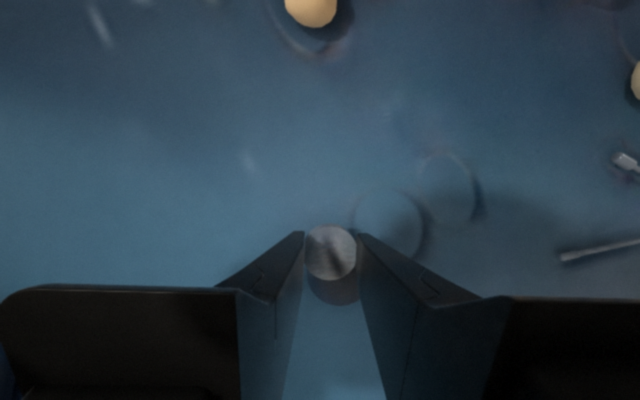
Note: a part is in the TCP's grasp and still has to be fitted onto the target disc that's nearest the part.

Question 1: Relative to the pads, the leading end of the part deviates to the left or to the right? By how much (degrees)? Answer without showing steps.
0°
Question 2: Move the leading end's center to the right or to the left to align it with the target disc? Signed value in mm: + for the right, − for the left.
1.9
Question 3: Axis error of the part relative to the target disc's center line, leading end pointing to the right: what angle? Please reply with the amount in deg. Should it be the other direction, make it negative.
0
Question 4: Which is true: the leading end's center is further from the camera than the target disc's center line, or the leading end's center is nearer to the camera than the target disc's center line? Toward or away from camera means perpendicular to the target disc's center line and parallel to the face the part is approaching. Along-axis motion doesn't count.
nearer
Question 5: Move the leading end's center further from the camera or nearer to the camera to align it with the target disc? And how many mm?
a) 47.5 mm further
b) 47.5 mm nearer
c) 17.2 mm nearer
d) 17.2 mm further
d
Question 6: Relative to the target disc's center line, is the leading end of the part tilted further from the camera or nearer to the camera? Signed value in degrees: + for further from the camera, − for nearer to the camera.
-2
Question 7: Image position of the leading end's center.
[329, 249]
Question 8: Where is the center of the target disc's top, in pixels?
[340, 273]
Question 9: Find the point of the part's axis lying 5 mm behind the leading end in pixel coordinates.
[330, 253]
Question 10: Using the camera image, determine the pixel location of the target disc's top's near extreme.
[332, 241]
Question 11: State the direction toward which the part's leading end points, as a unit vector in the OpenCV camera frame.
[-0.04, -0.12, 0.99]
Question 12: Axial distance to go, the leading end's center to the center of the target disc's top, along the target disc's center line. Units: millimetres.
19.1 mm
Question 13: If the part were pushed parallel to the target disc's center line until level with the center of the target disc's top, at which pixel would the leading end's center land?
[326, 238]
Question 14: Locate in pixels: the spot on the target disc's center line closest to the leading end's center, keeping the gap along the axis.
[345, 290]
